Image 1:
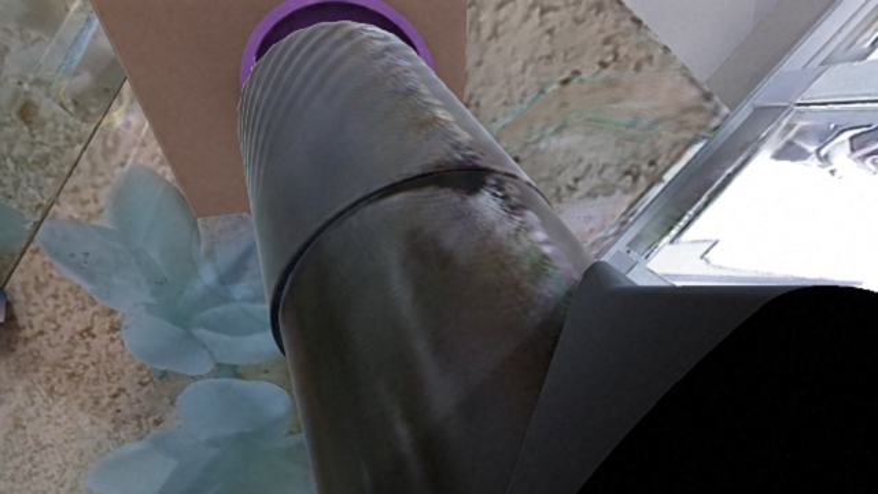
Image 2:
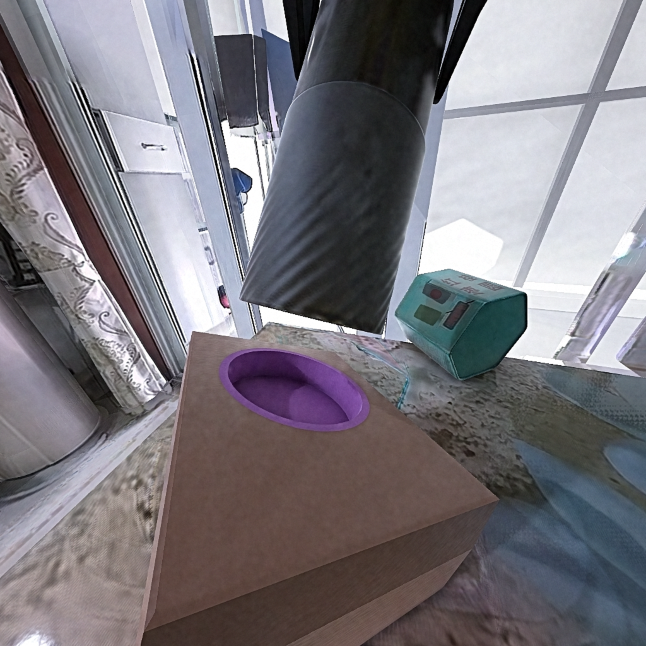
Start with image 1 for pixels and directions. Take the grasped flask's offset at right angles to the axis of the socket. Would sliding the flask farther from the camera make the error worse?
No

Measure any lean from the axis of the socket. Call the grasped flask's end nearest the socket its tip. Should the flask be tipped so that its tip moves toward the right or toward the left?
Its tip should move toward the right.

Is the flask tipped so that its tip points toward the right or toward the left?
Its tip points toward the left.
